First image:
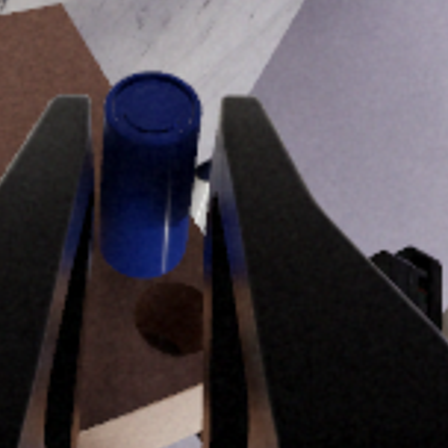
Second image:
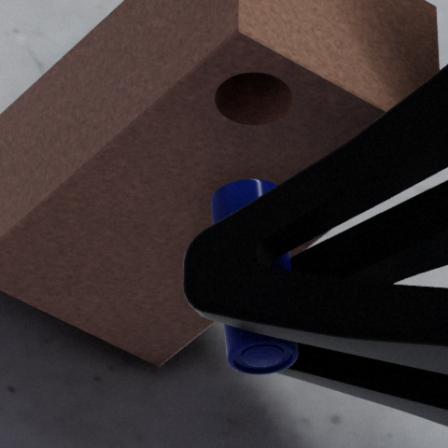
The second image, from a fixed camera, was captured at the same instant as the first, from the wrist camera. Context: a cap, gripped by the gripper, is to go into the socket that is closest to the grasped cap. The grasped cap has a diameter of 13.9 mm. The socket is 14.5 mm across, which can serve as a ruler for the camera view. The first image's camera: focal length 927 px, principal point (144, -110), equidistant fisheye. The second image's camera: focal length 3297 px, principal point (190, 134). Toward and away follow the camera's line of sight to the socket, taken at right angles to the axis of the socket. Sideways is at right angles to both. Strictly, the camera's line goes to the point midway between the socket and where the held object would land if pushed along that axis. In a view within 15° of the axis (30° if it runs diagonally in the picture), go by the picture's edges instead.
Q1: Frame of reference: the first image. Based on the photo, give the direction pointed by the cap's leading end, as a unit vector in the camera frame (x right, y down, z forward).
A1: [-0.04, 0.80, 0.60]
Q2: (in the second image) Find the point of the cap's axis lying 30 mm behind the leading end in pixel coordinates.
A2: (261, 339)
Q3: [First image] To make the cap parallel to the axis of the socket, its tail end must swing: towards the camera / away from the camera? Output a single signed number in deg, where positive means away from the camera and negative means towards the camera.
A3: 4.6
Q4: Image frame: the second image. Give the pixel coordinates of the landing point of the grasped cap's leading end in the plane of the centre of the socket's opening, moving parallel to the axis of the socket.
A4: (248, 136)
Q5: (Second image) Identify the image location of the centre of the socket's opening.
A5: (253, 99)
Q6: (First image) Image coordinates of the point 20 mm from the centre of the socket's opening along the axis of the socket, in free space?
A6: (208, 260)
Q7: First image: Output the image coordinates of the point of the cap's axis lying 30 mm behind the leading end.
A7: (151, 125)
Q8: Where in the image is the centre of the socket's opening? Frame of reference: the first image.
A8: (176, 318)
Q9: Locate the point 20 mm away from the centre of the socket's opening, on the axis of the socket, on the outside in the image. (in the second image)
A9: (253, 179)
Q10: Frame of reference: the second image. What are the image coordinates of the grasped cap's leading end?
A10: (247, 198)
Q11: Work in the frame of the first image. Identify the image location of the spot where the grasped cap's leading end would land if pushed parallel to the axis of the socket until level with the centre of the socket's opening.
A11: (122, 286)
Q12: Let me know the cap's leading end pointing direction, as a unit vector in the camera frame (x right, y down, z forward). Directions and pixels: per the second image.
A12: [-0.07, -0.84, 0.54]
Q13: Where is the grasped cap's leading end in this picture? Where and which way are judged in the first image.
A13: (142, 241)
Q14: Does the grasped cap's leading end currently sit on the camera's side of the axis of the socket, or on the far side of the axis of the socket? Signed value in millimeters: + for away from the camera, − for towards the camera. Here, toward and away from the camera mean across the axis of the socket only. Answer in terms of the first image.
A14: 1
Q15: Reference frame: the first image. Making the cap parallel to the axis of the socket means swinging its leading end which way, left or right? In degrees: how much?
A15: Left, 9.1°
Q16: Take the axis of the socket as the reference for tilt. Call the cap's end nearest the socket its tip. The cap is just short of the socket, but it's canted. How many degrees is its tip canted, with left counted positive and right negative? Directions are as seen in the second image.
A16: +4.6°
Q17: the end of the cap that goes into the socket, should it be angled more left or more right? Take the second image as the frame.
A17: right
